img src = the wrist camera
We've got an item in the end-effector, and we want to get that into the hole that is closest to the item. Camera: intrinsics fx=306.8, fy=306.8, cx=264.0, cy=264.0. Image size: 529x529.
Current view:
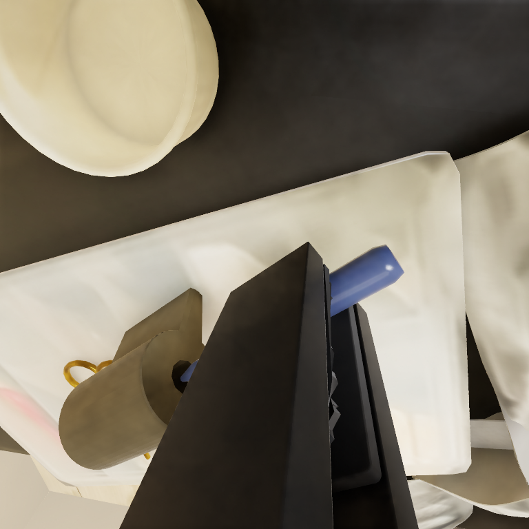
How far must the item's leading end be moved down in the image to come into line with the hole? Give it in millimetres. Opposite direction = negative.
0.0
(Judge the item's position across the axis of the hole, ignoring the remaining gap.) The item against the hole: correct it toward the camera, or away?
away
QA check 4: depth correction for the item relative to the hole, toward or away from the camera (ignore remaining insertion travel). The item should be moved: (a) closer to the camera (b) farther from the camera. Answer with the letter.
b
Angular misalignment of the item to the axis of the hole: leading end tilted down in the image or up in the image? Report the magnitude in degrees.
1.7 deg down
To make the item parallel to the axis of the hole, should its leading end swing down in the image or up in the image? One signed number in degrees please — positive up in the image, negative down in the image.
1.7
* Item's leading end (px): x=182, y=378
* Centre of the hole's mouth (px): x=185, y=377
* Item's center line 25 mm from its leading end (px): x=236, y=348
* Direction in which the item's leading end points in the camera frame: [-0.76, 0.52, 0.39]
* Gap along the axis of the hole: 2.0 mm
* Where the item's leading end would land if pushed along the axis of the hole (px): x=178, y=380
